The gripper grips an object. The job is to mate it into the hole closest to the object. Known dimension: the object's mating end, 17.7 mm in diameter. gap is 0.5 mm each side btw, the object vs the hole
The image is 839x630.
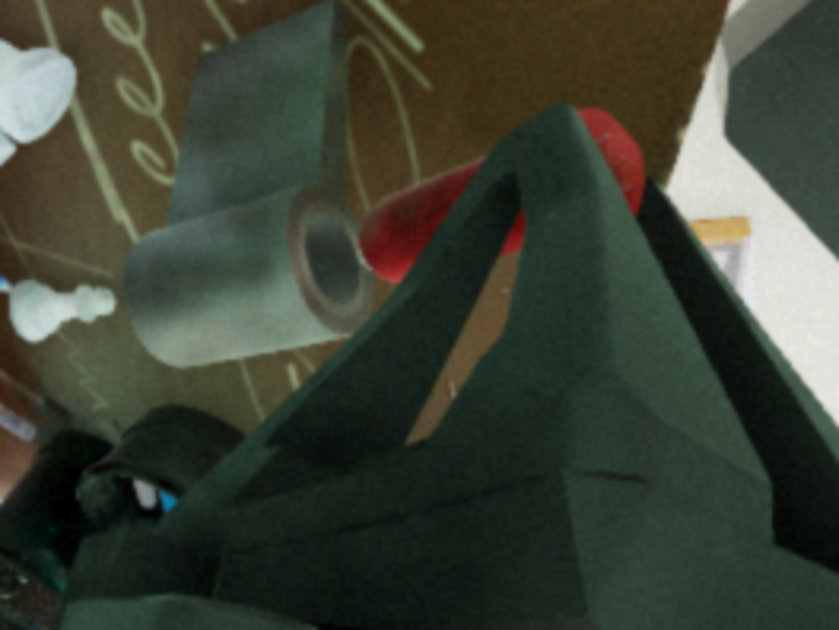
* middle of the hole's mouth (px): (333, 258)
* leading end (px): (372, 249)
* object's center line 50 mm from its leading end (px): (543, 189)
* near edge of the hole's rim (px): (308, 265)
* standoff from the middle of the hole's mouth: 4.8 mm
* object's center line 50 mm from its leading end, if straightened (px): (604, 183)

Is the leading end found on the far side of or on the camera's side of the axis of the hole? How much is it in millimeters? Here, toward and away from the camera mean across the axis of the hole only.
far side, 8.1 mm

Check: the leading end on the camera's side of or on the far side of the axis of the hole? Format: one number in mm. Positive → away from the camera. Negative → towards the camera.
8.1

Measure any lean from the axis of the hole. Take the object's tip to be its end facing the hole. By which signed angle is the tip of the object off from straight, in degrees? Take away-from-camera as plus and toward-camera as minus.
+26°

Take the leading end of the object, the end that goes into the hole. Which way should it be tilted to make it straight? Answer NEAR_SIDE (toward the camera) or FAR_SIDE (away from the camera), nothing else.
NEAR_SIDE
